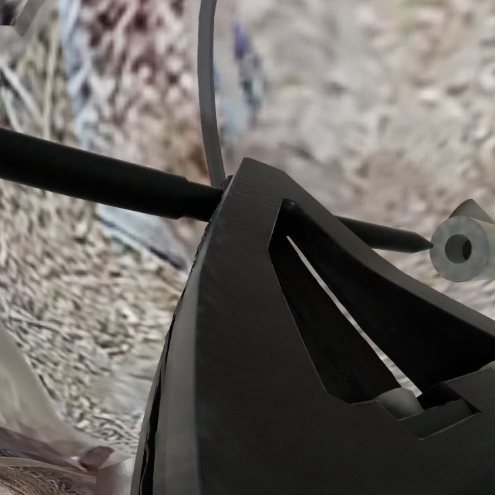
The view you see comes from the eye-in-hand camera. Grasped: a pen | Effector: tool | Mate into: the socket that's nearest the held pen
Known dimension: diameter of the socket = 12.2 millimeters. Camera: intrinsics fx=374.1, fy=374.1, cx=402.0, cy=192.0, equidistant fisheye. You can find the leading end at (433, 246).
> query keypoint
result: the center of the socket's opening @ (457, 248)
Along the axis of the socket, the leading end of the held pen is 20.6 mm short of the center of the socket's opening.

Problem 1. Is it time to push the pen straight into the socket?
No. Swing the pen's rear end 4.5° closer to the camera, pivoting on its leading end. Then guide it straight in.

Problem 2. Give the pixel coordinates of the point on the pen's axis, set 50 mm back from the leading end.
(329, 228)

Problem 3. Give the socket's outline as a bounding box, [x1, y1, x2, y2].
[444, 234, 471, 263]

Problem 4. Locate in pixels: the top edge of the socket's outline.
(459, 233)

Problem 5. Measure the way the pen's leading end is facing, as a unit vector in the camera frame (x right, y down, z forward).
[0.61, 0.20, 0.76]

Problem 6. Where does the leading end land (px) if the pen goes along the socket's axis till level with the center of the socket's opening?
(457, 248)

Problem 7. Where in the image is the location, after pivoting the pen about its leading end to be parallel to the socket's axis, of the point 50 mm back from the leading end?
(338, 234)
